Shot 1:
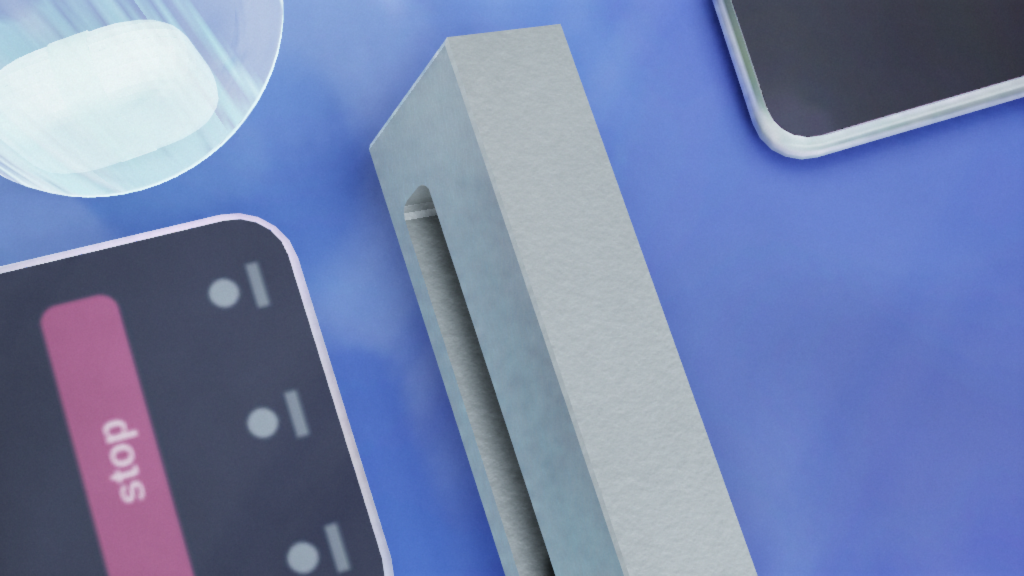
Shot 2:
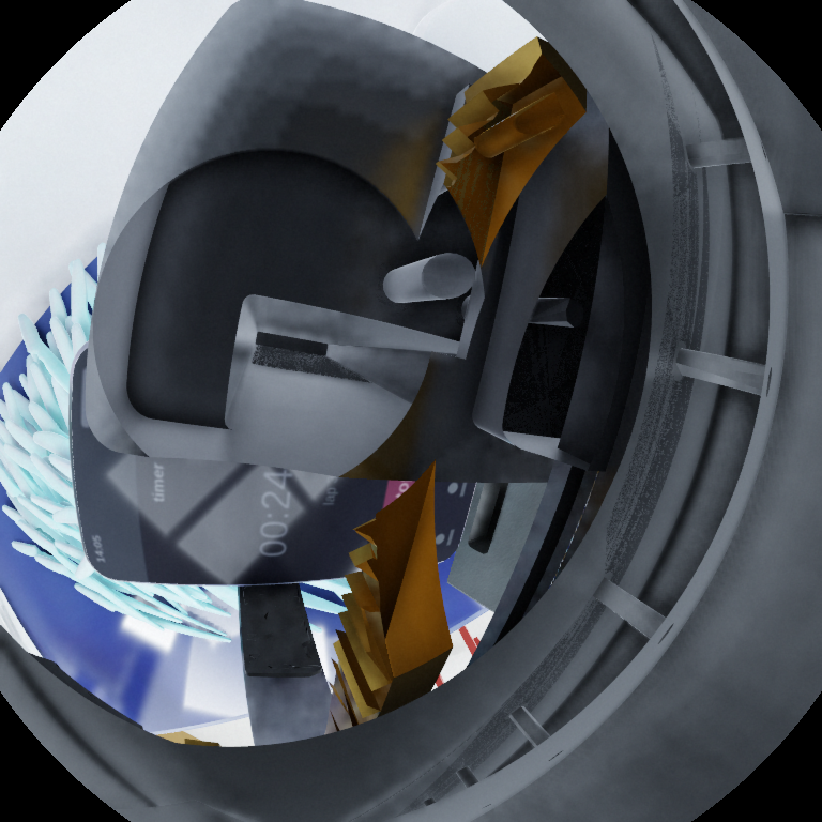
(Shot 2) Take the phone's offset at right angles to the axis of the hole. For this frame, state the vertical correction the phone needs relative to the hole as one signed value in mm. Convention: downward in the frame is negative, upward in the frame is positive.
-1.4 mm
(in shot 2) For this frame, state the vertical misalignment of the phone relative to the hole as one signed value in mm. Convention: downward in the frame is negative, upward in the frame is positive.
+1.4 mm
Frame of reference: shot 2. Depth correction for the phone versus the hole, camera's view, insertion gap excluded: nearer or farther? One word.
farther
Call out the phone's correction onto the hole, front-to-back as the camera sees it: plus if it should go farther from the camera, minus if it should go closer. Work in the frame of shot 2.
+3.5 mm
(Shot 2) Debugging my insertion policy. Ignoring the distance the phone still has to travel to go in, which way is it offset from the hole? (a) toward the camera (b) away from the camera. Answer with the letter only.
a
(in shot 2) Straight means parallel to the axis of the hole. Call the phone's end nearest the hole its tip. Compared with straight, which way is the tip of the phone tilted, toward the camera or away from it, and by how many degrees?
Toward the camera, 10°
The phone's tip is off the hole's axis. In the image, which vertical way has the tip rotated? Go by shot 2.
Down
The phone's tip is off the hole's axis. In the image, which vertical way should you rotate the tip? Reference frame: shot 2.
Up
